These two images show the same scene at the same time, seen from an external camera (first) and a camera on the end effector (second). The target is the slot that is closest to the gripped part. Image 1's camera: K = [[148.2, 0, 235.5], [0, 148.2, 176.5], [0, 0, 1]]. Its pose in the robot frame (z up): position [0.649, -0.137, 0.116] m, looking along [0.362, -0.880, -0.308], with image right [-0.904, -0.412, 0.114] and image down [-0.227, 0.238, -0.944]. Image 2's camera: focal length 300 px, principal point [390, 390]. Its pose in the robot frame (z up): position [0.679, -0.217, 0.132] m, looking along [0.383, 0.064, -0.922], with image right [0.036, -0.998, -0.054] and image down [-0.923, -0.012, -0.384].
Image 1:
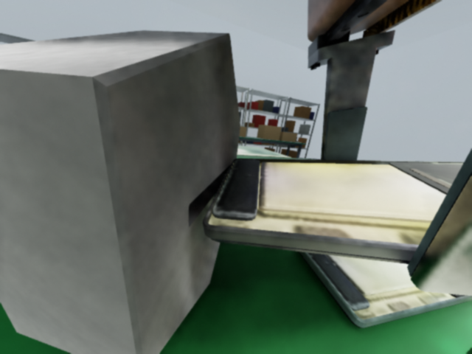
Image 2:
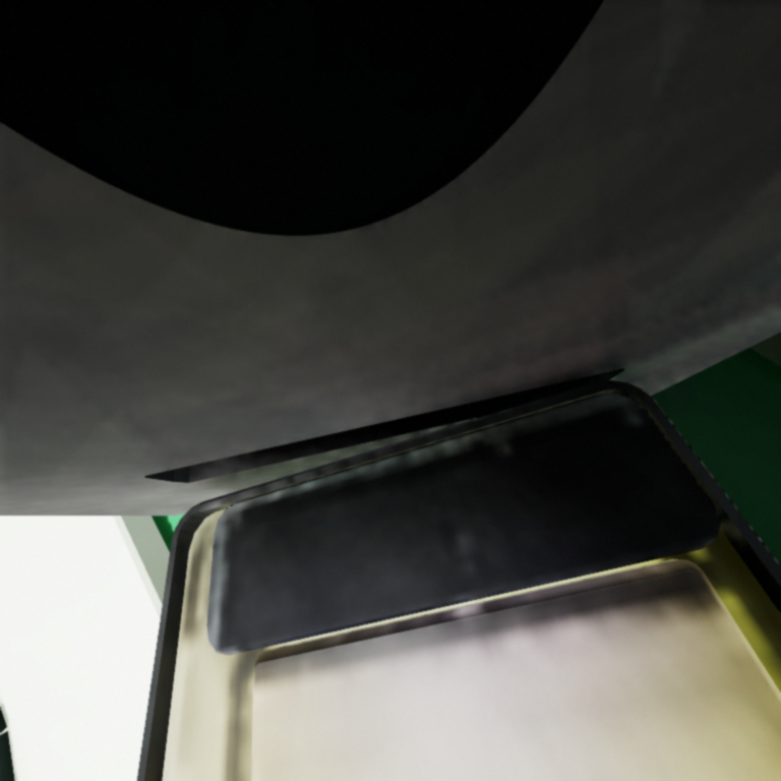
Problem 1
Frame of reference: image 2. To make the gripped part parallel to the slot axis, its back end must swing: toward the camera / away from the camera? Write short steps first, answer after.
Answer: If it were straight, the gripped part would be seen about 79° from end-on
It's seen about 71° from end-on
Its back end leans 79 - 71 = 8° toward the camera, so its leading end points away from the camera
So: away
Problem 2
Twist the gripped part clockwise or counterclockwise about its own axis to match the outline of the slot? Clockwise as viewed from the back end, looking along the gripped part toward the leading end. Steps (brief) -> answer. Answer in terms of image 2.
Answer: Across its leading end, its midline runs from [199, 509] to [613, 384]
Matched to the slot, that would run from [169, 503] to [594, 404]
So it's rolled about 11° counterclockwise
So: clockwise
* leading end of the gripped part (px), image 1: [223, 185]
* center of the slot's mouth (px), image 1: [218, 183]
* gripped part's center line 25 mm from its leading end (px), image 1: [263, 187]
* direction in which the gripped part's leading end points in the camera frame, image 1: [-0.99, -0.04, 0.17]
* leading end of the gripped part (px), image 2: [387, 452]
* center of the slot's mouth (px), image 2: [392, 429]
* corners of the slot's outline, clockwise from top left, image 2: [139, 477], [628, 367], [592, 391], [185, 483]
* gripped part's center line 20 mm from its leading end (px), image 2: [416, 591]
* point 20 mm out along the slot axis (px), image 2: [421, 556]
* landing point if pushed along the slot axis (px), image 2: [382, 431]
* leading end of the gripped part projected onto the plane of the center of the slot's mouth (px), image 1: [217, 184]
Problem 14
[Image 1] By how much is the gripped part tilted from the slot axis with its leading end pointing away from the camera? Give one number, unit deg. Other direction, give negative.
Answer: 3
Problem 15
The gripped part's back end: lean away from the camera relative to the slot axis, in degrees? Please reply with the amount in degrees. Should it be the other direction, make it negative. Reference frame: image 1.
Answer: -3
